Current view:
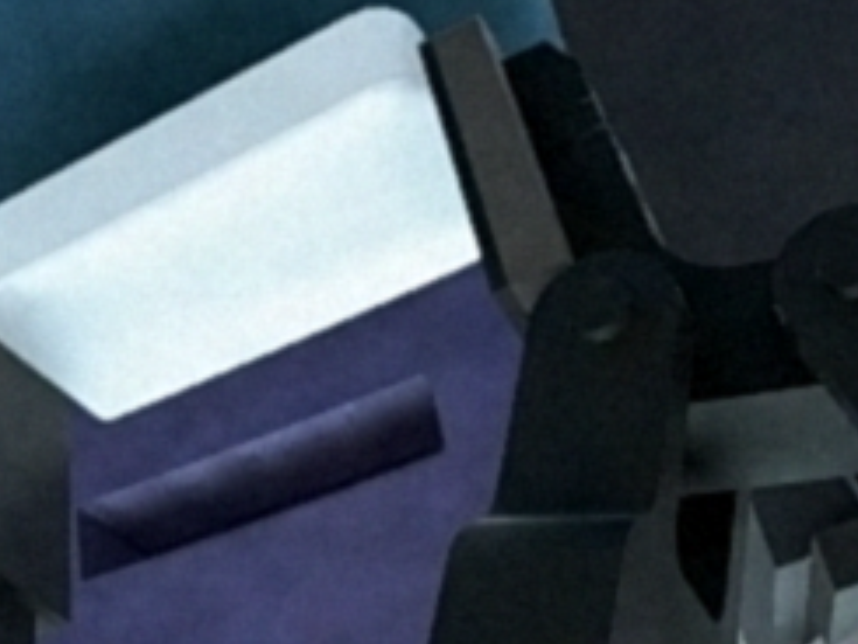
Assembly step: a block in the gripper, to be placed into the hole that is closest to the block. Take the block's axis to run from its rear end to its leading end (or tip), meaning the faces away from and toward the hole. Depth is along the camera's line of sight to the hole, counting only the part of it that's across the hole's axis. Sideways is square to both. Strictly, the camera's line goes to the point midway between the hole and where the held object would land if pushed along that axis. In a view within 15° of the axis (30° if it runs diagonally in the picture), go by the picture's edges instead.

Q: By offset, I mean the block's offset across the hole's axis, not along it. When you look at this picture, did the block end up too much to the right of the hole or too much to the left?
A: right
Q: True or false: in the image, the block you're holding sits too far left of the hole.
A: False
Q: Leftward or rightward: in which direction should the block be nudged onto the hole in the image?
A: Leftward
